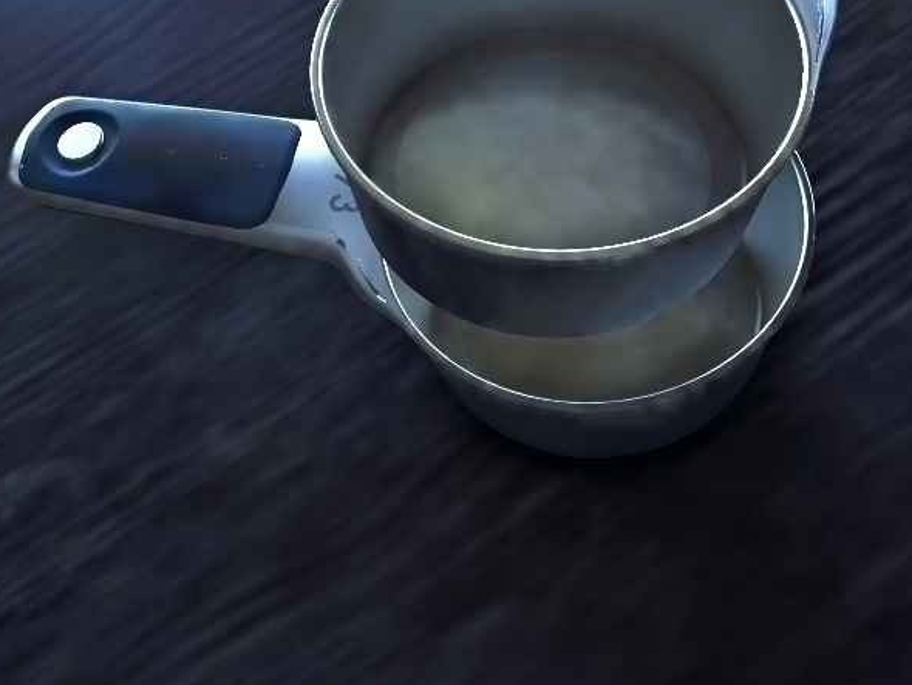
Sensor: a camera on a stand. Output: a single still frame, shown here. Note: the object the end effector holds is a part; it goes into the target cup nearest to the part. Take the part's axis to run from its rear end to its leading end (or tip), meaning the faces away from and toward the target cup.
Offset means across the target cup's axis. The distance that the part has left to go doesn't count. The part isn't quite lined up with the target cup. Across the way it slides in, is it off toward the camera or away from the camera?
toward

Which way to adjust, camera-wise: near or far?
Far.

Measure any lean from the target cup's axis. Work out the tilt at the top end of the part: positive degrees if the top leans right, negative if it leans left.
+5°

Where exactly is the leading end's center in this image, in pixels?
(550, 170)

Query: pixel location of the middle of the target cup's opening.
(585, 210)

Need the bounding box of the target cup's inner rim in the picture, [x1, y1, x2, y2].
[383, 55, 805, 399]

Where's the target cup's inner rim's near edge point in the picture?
(604, 400)

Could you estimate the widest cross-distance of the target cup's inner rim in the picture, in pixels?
422 px

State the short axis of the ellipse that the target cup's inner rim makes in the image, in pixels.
343 px

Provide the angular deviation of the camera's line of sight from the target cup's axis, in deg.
34 degrees

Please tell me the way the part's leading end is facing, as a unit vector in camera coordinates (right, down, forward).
[0.11, 0.53, 0.84]

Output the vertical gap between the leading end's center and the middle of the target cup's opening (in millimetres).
14.5 mm

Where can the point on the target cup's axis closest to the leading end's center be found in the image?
(581, 153)

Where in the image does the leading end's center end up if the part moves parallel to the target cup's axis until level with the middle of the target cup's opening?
(556, 227)
